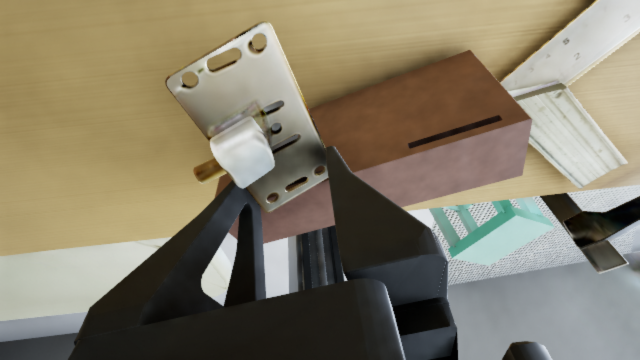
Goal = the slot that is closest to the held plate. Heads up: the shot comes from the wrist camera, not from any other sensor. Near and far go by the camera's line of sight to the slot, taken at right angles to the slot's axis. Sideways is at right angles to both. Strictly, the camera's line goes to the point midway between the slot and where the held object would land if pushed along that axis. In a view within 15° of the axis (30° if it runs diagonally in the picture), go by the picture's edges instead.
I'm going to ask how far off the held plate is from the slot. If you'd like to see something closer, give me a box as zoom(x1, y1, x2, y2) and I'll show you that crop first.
zoom(180, 0, 450, 270)
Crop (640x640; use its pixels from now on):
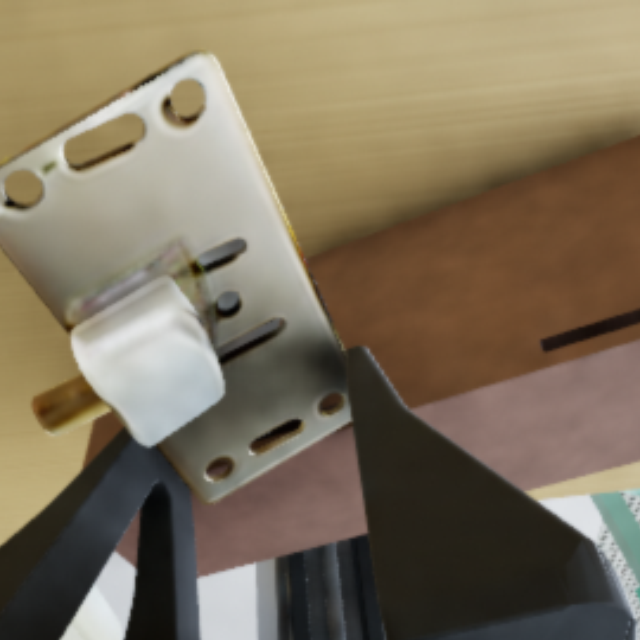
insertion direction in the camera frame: [0.36, 0.61, 0.70]
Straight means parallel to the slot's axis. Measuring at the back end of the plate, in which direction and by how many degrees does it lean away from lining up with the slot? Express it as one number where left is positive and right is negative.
-4.0°
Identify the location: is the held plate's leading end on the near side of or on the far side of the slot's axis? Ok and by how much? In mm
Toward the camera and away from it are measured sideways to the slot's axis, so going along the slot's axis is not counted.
14.2 mm to the near side
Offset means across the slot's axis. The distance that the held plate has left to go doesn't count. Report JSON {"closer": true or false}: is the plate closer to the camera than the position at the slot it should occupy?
{"closer": true}
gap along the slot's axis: 4.1 mm
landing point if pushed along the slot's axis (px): [294, 471]
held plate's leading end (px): [286, 459]
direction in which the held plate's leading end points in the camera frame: [0.30, 0.65, 0.70]
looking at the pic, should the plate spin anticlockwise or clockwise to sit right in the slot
clockwise
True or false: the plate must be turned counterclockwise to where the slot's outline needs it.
False
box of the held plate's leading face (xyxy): [205, 412, 365, 508]
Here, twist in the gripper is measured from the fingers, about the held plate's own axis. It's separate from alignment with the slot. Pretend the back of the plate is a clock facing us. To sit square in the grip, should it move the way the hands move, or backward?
It should move the way the hands move, 19.6°.
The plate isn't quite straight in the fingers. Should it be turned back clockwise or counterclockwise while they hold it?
It should be turned back clockwise, 19.6 degrees.
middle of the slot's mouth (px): [271, 430]
